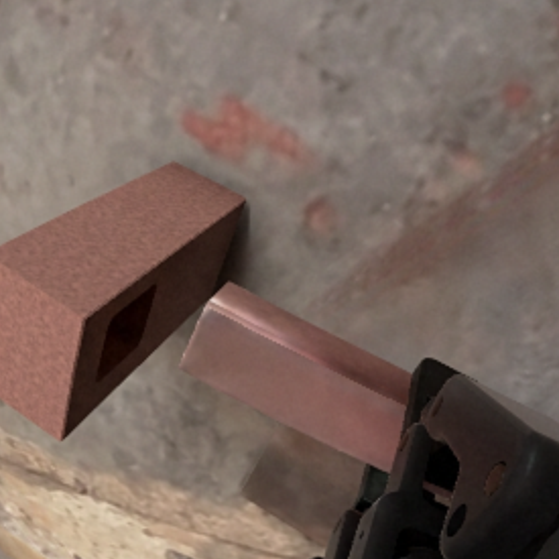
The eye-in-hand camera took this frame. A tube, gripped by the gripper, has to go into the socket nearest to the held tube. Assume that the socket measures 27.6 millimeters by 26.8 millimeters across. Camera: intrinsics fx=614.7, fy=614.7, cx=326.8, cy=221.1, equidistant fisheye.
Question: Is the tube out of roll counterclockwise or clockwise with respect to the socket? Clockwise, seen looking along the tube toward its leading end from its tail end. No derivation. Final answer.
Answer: clockwise

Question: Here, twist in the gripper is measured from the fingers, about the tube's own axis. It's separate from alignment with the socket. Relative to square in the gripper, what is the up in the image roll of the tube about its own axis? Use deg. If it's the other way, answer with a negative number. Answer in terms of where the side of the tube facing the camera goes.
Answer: 11

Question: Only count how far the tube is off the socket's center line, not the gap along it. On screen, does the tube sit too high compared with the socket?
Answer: Yes

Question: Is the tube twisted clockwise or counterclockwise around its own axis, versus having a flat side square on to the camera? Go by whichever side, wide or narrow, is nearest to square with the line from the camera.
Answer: counterclockwise
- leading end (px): (204, 323)
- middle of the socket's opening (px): (126, 332)
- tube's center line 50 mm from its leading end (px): (353, 400)
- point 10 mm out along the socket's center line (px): (154, 349)
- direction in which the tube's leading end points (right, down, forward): [-0.89, -0.45, 0.03]
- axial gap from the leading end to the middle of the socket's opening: 19.2 mm
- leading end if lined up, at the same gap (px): (180, 364)
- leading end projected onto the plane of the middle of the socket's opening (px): (150, 293)
